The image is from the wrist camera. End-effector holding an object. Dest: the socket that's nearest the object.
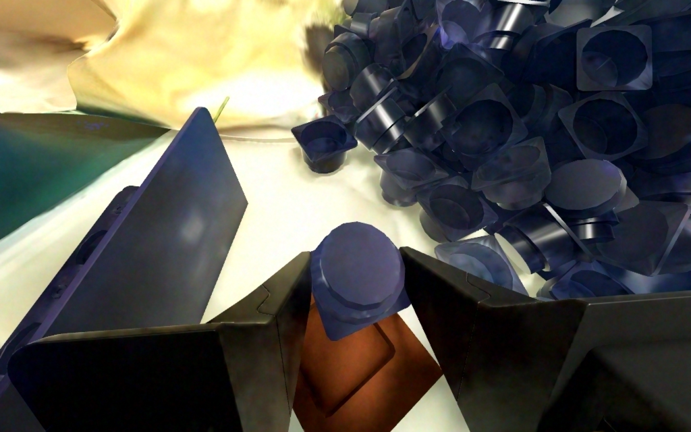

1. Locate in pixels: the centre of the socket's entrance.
[336, 341]
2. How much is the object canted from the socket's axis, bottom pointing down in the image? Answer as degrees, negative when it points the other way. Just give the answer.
0.5
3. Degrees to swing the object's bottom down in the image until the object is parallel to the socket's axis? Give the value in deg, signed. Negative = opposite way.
-0.5
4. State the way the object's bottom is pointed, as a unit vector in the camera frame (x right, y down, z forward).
[-0.04, 0.51, 0.86]
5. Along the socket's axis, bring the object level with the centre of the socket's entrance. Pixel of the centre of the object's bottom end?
[352, 287]
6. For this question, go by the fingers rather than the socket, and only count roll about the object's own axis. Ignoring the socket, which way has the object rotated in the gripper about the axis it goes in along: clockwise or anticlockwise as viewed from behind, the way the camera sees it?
anticlockwise
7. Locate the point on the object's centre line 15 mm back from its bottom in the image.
[357, 270]
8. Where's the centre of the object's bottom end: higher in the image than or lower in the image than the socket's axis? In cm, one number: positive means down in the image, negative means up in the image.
-2.66
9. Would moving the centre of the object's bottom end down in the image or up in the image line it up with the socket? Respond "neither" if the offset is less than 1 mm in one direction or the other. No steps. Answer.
Down
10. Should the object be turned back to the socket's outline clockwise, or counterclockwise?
counterclockwise
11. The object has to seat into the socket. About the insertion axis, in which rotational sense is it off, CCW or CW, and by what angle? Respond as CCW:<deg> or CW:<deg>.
CW:13.9
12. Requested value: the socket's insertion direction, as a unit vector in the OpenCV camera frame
[-0.04, 0.50, 0.86]
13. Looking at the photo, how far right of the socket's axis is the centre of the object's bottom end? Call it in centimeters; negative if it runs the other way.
0.85
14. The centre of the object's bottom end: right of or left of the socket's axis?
Right
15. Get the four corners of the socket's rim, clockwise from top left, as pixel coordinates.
[275, 331], [345, 279], [398, 352], [324, 422]
